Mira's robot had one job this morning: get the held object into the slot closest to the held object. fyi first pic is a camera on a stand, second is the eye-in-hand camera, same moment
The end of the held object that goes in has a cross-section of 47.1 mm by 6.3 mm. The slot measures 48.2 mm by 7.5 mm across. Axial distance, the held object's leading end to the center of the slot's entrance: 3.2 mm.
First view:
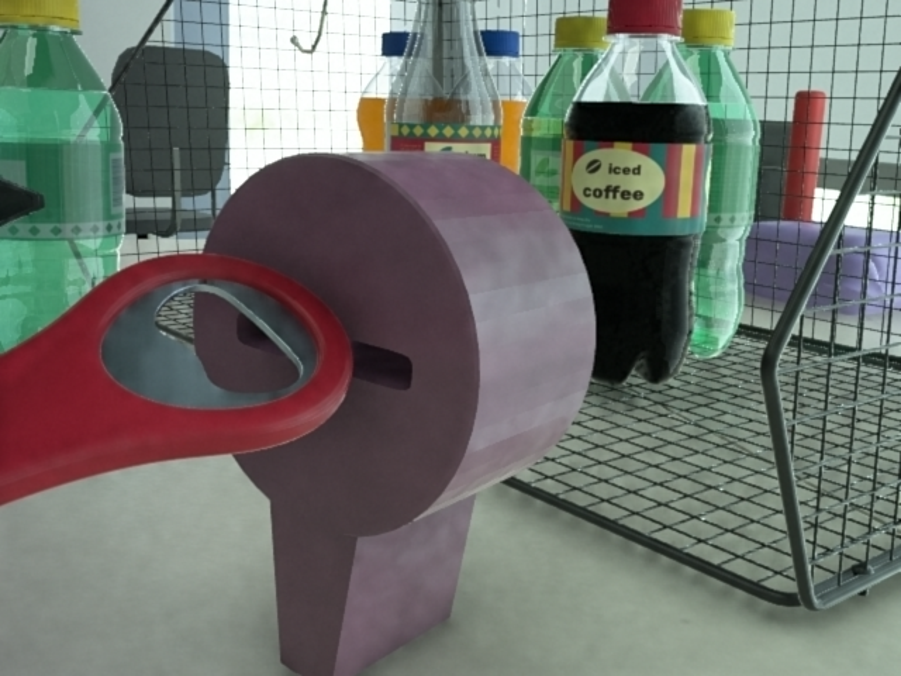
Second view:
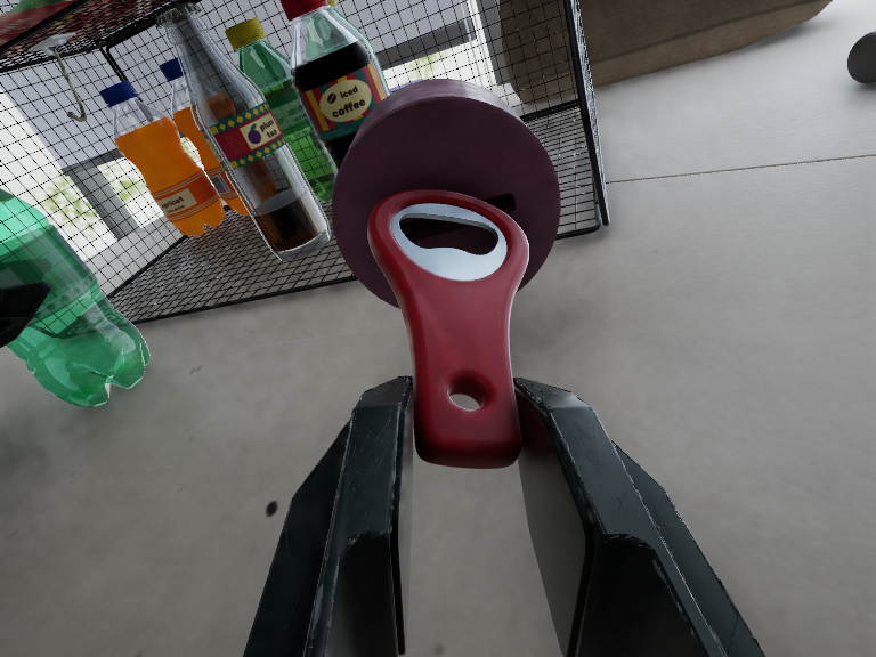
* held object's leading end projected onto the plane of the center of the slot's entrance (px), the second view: [445, 192]
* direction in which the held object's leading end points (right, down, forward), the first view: [0.63, -0.31, 0.71]

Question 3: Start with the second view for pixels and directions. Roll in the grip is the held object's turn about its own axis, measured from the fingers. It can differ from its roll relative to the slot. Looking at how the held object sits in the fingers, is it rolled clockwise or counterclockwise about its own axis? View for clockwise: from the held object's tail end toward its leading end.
clockwise
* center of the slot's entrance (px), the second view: [446, 221]
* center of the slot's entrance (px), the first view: [318, 349]
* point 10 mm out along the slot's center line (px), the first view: [282, 357]

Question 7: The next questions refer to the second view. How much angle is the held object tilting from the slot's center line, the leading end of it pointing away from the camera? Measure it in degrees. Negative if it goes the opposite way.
-11

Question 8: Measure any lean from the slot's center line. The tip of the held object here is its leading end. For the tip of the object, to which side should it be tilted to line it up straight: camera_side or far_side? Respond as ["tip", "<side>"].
["tip", "far_side"]

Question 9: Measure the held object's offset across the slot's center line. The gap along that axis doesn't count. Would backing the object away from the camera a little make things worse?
No

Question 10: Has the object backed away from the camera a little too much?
No
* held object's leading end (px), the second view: [445, 195]
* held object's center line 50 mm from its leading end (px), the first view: [94, 394]
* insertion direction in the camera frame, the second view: [-0.03, -0.55, 0.83]
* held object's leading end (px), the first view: [318, 305]
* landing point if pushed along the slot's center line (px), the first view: [329, 303]
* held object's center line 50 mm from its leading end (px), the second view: [454, 295]

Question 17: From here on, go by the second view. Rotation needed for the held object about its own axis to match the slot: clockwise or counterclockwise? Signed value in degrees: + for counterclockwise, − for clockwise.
27

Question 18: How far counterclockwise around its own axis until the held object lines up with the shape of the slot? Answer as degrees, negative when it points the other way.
27

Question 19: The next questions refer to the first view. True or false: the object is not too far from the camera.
True

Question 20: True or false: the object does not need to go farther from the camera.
False
